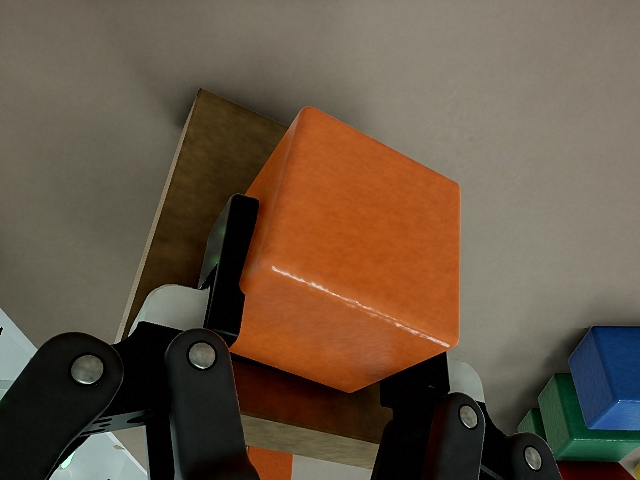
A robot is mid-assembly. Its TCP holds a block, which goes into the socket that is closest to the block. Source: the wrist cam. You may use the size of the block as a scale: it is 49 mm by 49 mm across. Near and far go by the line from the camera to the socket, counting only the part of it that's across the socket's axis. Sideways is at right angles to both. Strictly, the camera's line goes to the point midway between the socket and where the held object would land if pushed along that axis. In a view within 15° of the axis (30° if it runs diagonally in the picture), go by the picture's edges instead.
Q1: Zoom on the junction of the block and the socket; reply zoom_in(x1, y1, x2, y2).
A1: zoom_in(80, 70, 460, 450)
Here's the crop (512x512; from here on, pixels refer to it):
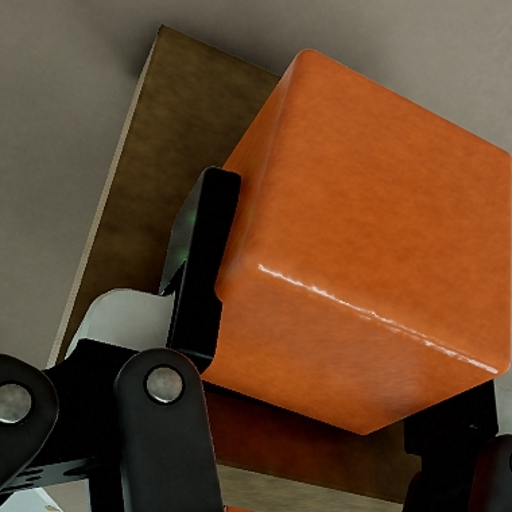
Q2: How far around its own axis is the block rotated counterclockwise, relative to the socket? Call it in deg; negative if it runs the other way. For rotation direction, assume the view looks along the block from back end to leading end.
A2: -5
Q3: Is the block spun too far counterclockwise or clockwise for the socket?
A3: Clockwise
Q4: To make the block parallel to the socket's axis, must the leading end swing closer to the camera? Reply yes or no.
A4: Yes
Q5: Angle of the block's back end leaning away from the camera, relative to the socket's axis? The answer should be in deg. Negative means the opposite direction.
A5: -5
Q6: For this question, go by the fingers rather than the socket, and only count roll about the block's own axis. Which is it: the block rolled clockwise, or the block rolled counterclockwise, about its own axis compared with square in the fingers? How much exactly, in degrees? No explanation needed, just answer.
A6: 6° clockwise
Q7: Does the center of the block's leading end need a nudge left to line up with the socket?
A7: No
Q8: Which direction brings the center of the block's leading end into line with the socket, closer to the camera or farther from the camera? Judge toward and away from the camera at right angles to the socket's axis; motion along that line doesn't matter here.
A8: Farther
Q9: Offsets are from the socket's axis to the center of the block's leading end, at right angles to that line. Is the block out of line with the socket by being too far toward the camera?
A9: Yes
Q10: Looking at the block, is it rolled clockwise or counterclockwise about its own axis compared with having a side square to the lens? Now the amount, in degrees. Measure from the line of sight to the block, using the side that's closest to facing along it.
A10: 31° counterclockwise
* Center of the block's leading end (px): (286, 302)
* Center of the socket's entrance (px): (286, 306)
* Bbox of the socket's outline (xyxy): [160, 187, 380, 436]
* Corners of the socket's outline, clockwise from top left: (200, 187), (379, 251), (380, 436), (160, 380)
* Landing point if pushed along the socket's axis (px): (278, 310)
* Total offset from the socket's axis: 2.7 mm
